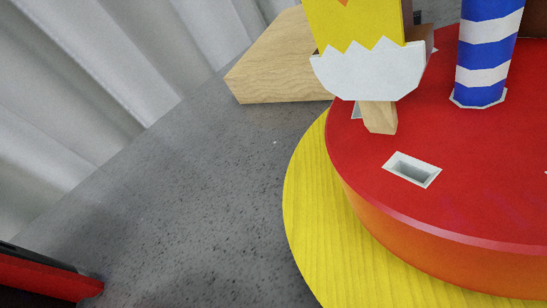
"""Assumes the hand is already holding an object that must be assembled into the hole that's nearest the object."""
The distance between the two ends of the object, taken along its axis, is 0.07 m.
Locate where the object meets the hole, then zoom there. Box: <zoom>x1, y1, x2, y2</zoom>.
<zoom>320, 30, 500, 210</zoom>
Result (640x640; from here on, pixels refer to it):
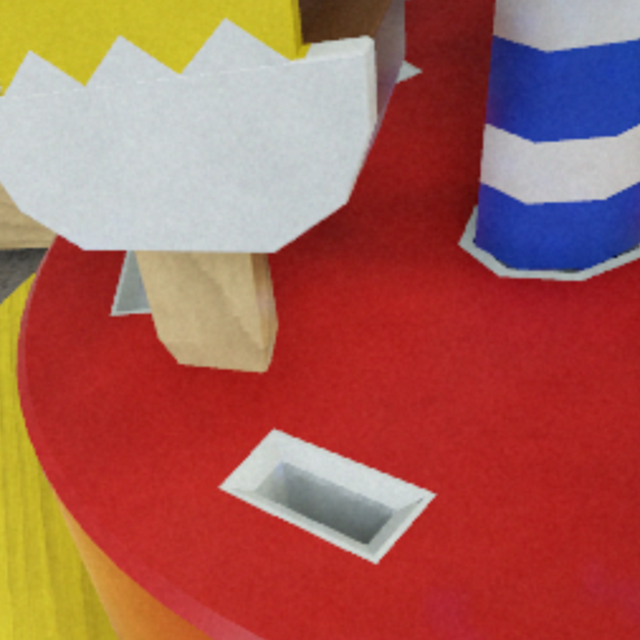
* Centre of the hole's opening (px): (320, 491)
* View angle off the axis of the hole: 37°

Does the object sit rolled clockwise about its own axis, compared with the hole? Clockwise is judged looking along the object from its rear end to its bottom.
No

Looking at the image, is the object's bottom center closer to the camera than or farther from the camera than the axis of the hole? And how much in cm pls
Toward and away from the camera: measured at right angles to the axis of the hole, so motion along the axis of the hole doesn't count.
Farther, 0.78 cm
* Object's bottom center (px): (223, 364)
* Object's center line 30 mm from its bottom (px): (153, 45)
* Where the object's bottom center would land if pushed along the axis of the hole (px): (236, 431)
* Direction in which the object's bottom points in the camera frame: [0.44, 0.63, 0.64]
